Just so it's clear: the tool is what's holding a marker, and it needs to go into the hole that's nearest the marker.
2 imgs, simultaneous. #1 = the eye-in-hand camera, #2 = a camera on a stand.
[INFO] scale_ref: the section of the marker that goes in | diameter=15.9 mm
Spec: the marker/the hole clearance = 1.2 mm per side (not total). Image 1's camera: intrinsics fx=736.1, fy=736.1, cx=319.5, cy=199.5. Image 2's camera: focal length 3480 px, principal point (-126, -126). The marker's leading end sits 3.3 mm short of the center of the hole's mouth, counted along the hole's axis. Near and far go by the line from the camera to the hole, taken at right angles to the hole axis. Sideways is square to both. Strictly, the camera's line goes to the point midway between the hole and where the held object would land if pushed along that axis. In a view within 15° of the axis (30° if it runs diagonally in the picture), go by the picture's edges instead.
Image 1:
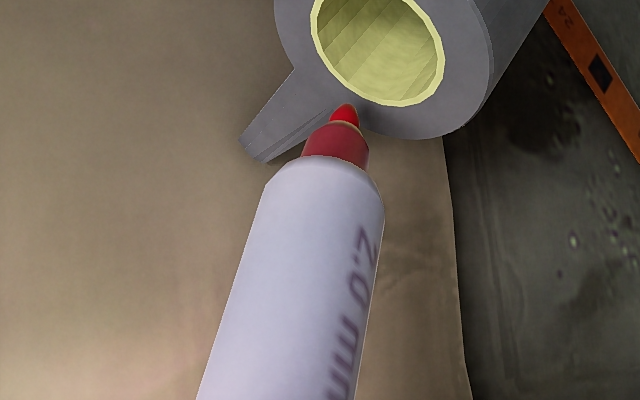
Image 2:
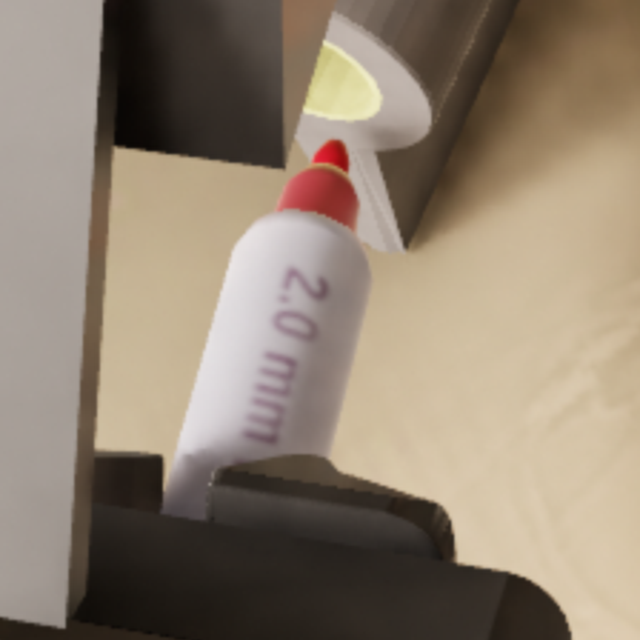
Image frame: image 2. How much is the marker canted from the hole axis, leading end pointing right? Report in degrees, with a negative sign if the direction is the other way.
-7

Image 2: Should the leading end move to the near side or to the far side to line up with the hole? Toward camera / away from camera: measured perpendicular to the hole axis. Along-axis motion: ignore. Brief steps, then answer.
Image 2: leading end at (336, 143), hole at (298, 69)
Image 1: leading end at (347, 108), hole at (375, 45)
Let g be the gap along the axis, d the offset away from image 2's camera, and s the offset to the right in image 2
s ≈ 7.6 mm
In image 2 it looks 5.8 mm out along the axis: 0.91 g + 0.42 d = 5.8
In image 1 it looks 2.7 mm across the axis (right is positive): -0.54 d + 0.84 s = 2.7
Solving: g = 3.2 mm, d = 6.8 mm
Answer: near side

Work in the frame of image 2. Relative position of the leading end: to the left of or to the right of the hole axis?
right

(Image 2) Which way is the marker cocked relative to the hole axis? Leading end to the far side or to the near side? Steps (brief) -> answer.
If it were straight, the marker would be seen about 66° from end-on
It's seen about 48° from end-on
Its back end leans 66 - 48 = 18° to the near side, so its leading end points to the far side
Answer: far side
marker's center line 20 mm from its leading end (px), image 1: (322, 211)
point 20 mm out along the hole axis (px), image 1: (299, 137)
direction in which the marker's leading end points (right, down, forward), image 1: [0.19, -0.74, 0.65]
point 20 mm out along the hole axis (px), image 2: (228, 214)
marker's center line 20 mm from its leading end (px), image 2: (302, 271)
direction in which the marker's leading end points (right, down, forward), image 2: [0.28, -0.67, 0.69]
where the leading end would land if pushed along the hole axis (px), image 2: (347, 119)
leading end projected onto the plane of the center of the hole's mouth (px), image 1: (358, 94)

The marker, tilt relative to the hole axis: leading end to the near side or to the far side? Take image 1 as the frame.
far side

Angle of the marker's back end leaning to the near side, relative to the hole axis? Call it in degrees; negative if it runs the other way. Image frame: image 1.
11
